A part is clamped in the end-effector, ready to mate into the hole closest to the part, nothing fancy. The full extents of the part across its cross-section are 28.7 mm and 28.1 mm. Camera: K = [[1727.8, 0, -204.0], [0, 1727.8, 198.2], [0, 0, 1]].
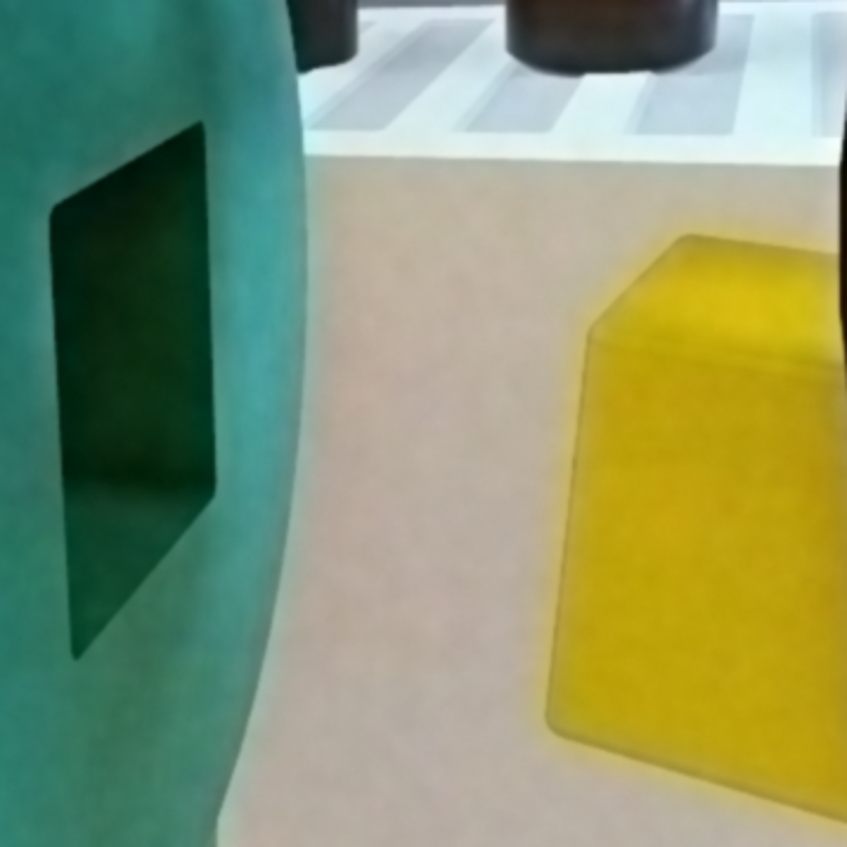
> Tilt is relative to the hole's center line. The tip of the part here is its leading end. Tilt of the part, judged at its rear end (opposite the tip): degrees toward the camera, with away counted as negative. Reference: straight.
4°

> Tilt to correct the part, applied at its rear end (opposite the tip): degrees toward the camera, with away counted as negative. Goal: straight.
-4°

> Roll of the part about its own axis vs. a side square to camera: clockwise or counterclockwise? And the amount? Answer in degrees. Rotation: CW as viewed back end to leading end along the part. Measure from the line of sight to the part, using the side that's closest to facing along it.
counterclockwise, 20°

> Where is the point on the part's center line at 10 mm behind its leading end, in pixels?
(775,500)

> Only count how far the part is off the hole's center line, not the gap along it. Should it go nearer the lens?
Yes

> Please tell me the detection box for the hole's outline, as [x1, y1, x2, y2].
[47, 117, 217, 667]

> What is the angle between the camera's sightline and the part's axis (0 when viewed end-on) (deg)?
81°

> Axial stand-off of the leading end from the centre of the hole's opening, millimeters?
33.5 mm

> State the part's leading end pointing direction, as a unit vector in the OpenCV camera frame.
[-0.80, -0.14, 0.58]

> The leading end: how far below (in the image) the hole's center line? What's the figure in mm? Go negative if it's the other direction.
3.6

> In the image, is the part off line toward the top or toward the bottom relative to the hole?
Toward the bottom

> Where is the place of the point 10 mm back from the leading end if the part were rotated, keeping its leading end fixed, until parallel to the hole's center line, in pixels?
(778,483)

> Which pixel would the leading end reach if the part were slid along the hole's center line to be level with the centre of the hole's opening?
(145,417)

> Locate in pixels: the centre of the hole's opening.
(143,370)

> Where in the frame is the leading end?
(612,466)

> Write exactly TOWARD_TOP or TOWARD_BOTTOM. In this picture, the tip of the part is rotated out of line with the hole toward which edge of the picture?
TOWARD_TOP

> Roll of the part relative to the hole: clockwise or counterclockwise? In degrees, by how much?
clockwise, 2°

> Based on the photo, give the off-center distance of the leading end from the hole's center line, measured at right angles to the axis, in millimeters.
3.9 mm
